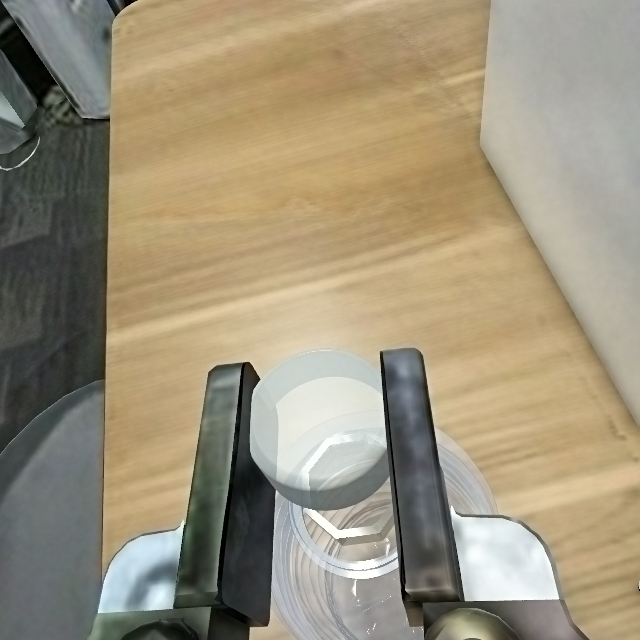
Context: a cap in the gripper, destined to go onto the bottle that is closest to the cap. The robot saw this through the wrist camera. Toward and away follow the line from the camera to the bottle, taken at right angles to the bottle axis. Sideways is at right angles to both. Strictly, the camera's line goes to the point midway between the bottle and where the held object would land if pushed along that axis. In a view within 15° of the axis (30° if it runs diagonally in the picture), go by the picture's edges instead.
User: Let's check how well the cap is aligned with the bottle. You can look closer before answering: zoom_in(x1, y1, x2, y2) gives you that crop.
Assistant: zoom_in(210, 350, 480, 620)
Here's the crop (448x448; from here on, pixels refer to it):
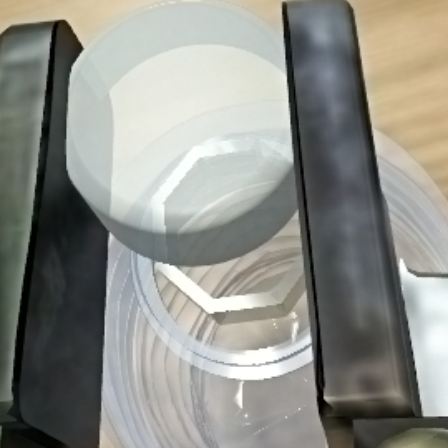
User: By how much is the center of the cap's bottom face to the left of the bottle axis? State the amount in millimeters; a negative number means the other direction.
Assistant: 0.0
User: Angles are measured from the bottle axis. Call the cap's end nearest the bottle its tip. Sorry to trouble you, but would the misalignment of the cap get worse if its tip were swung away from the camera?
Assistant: No
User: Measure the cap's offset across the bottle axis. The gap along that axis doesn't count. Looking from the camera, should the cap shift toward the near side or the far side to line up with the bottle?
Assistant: Near side
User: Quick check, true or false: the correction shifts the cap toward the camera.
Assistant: True
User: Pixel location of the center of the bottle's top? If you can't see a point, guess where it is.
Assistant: (234, 221)
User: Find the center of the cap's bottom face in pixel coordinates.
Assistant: (197, 147)
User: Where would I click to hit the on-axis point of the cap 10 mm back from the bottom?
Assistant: (180, 104)
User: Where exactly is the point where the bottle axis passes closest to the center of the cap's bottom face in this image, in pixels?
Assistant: (220, 194)
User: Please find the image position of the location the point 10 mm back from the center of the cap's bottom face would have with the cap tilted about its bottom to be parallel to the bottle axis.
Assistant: (180, 112)
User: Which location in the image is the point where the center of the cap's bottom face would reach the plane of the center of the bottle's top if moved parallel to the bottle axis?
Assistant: (212, 177)
